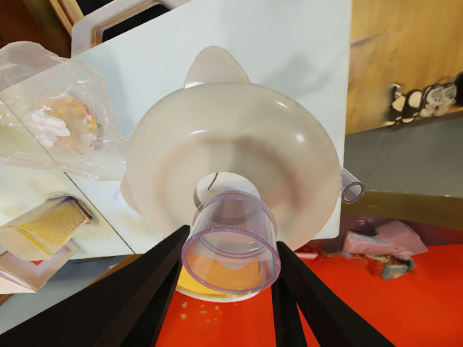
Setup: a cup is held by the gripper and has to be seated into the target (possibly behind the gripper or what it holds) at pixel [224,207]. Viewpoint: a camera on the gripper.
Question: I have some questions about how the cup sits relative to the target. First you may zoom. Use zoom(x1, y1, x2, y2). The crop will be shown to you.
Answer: zoom(80, 67, 360, 347)
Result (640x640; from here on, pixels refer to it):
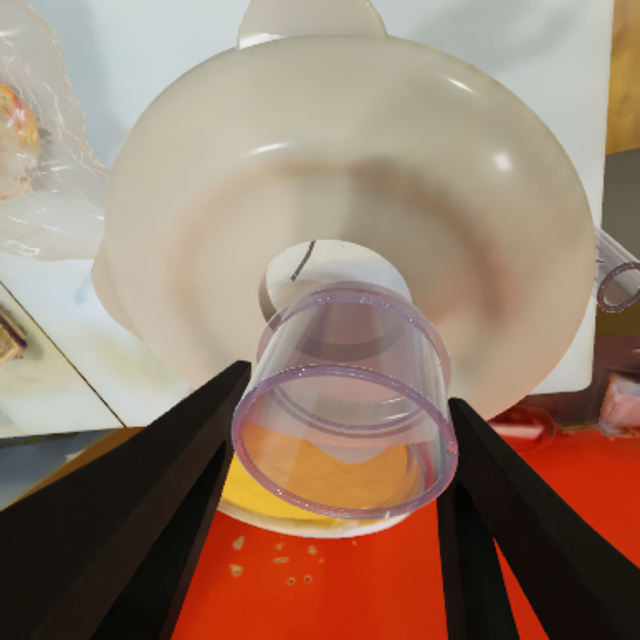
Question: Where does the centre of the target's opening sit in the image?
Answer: (329, 321)
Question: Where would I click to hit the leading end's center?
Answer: (355, 347)
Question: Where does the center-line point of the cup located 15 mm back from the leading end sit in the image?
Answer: (348, 393)
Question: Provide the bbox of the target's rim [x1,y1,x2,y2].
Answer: [168, 159, 502, 425]
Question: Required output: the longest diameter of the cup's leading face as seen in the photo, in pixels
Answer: 156 px
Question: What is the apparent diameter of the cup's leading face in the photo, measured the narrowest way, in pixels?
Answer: 120 px
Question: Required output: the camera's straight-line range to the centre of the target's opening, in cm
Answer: 10.3 cm
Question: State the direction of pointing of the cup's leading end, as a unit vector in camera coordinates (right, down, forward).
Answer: [0.11, -0.44, 0.89]
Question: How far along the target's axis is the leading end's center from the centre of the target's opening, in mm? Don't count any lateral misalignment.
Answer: 7.1 mm
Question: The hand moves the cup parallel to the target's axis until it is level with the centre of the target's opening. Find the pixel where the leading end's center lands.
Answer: (357, 327)
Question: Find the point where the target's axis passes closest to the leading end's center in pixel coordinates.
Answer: (325, 340)
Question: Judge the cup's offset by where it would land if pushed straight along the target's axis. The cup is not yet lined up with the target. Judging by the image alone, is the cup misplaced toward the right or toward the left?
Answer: Toward the right
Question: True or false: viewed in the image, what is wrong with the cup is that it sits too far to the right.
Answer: True
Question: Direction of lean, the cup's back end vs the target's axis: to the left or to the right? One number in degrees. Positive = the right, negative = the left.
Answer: -1
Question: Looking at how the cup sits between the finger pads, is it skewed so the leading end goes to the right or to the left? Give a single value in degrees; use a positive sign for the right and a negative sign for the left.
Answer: 3
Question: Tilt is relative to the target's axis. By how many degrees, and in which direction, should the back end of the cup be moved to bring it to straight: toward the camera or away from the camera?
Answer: 4°, away from the camera
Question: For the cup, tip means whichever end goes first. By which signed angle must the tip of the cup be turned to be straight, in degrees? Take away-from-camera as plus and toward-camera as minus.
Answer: -4°
